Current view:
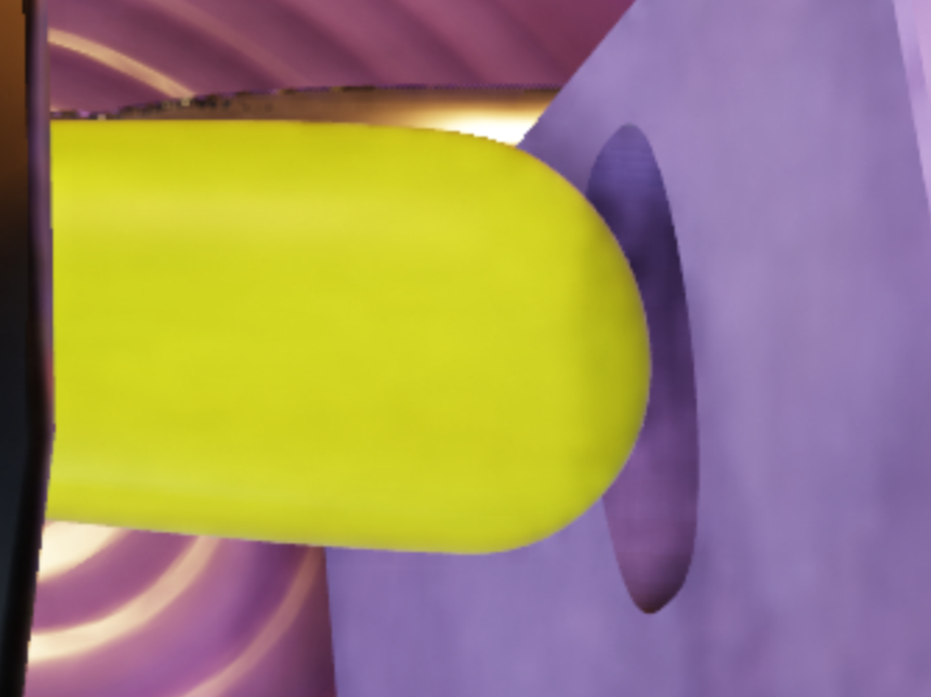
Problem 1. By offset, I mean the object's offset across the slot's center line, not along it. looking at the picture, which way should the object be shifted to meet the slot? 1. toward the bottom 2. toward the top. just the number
1

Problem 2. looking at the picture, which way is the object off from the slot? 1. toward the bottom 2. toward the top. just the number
2

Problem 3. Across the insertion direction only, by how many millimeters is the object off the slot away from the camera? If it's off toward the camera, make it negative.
-3.6 mm

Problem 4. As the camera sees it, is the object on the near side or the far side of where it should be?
the near side
